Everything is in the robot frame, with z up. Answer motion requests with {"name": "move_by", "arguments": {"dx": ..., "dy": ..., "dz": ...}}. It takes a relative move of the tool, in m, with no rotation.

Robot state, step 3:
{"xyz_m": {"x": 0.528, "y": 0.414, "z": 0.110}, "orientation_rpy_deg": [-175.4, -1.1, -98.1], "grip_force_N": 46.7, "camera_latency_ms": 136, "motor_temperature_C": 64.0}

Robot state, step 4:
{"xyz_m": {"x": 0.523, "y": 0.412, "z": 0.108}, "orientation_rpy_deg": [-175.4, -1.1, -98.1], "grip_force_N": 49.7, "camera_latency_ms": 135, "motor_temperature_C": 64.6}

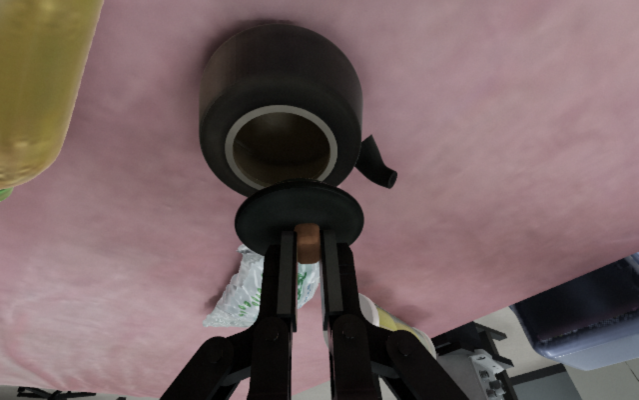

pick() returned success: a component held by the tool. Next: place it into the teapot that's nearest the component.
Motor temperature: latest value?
64.6 C
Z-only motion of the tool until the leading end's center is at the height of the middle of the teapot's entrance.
{"name": "move_by", "arguments": {"dx": 0.000, "dy": 0.000, "dz": -0.026}}
